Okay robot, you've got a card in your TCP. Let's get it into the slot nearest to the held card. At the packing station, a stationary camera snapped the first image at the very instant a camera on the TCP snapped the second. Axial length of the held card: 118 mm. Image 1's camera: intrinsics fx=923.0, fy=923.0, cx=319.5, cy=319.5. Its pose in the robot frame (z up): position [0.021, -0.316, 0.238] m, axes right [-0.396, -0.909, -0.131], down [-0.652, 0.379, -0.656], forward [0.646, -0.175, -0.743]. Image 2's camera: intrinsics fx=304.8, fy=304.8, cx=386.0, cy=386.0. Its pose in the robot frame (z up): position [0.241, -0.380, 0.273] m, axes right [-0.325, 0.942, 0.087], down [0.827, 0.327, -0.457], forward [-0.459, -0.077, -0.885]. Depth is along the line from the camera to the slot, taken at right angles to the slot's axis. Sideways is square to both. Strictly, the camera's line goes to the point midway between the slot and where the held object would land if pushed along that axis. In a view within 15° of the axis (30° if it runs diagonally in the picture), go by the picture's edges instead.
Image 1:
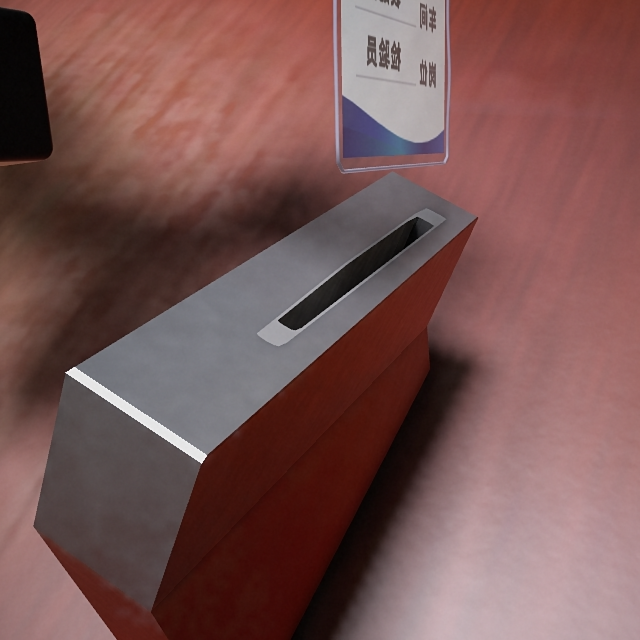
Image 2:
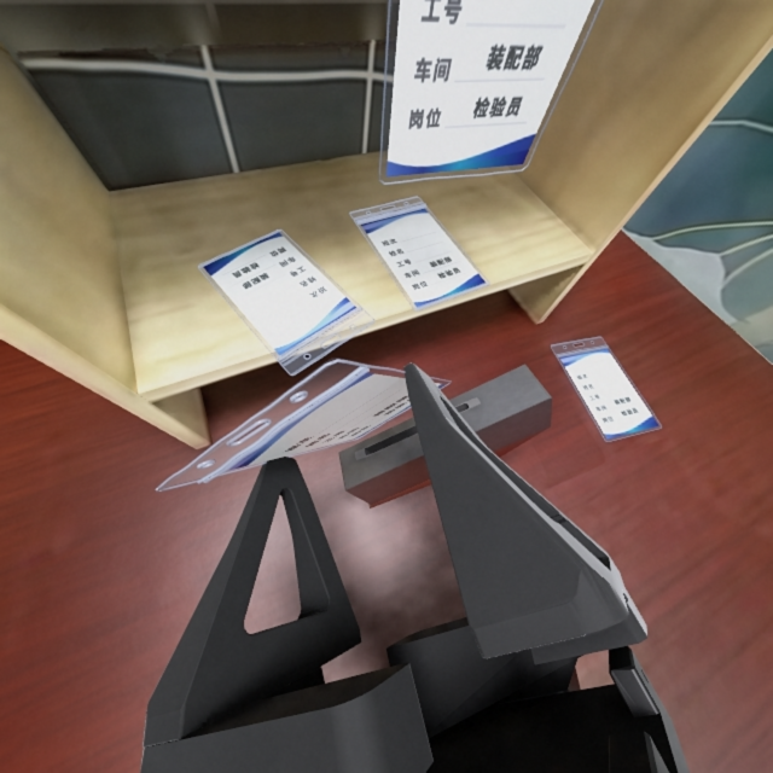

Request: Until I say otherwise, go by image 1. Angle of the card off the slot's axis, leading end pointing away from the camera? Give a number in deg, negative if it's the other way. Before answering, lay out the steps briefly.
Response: If it were straight, the card would be seen about 68° from end-on
It's seen about 89° from end-on
Its rear end leans 89 - 68 = 21° away from the camera, so its leading end points toward the camera
Answer: -21

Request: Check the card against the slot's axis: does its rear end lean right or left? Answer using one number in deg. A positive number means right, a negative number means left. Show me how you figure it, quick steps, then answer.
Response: Leading end at [400, 168]
30 mm back along its center line: [400, 27]
If it were straight, that would be at [453, 40]
The difference has a component of 55.2 px left
At about 4.78 px/mm, that's 55.2 / 4.78 = 11.5 mm
Its rear end leans asin(11.5 / 30) = 23° that way, so its leading end points right
Answer: -23
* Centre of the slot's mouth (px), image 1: [364, 265]
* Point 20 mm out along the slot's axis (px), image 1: [394, 192]
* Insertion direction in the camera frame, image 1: [-0.31, 0.78, 0.54]
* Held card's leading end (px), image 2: [402, 412]
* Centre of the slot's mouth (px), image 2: [415, 429]
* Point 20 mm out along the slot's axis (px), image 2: [404, 416]
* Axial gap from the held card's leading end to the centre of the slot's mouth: 26.0 mm
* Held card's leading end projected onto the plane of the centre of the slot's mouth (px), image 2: [415, 430]
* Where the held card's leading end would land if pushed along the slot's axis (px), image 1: [361, 264]
